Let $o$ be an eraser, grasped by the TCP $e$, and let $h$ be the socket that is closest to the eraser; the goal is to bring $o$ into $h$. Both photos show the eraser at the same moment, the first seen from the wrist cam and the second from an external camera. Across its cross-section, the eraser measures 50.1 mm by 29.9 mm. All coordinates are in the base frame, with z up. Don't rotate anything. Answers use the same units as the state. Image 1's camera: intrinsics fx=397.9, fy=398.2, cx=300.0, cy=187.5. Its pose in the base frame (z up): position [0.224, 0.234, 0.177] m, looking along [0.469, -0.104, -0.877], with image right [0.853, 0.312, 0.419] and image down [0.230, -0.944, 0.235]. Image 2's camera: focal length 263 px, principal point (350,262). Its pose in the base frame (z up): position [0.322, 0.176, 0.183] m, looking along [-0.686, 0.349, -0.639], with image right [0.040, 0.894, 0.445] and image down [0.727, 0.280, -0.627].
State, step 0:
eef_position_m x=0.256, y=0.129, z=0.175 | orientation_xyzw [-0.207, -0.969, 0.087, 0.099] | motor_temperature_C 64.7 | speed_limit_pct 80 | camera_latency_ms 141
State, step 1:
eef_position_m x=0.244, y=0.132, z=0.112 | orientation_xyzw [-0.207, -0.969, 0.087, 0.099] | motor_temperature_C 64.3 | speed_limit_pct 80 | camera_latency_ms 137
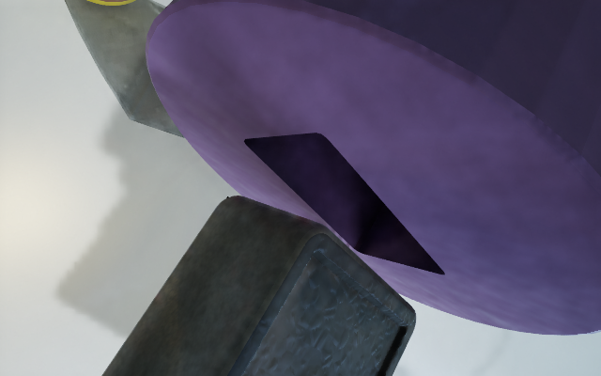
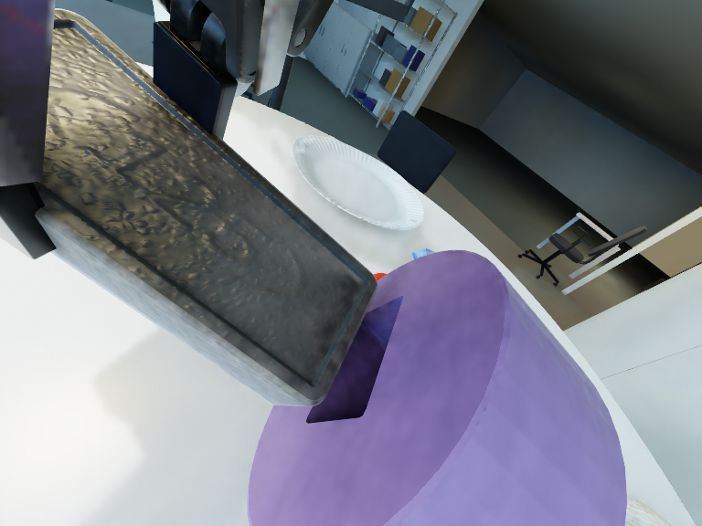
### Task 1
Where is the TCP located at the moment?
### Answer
x=0.244, y=0.132, z=0.112
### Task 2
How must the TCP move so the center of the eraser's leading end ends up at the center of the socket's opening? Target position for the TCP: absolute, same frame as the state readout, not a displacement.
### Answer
x=0.245, y=0.143, z=0.110
